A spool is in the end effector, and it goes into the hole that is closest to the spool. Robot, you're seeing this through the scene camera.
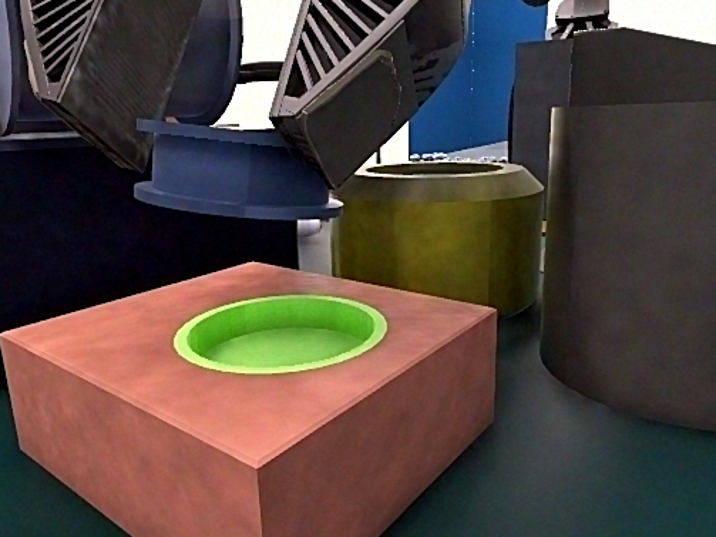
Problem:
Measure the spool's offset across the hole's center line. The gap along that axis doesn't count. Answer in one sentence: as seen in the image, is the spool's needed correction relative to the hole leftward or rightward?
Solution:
Its needed correction is rightward.
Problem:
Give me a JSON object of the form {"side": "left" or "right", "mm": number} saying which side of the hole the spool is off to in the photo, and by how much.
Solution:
{"side": "left", "mm": 6.8}
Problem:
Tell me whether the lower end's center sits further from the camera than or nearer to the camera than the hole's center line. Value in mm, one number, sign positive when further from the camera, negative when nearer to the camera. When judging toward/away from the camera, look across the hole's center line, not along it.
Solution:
-10.3
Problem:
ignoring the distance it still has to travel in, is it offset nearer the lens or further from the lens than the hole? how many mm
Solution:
nearer the lens, 10.3 mm
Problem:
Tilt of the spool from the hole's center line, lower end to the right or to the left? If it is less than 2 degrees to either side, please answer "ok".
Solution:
Left
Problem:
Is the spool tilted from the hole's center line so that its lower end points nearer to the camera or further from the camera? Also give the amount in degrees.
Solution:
1.3 degrees nearer
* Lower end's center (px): (242, 203)
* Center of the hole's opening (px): (282, 327)
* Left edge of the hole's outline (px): (187, 335)
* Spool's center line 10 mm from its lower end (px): (245, 152)
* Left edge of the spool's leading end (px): (135, 193)
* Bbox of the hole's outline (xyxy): [186, 298, 375, 367]
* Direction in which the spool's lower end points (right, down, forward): [-0.11, 0.98, 0.19]
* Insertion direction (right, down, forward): [0.03, 0.97, 0.24]
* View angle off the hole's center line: 69.3 degrees
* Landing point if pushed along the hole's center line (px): (253, 347)
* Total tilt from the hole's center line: 8.5 degrees
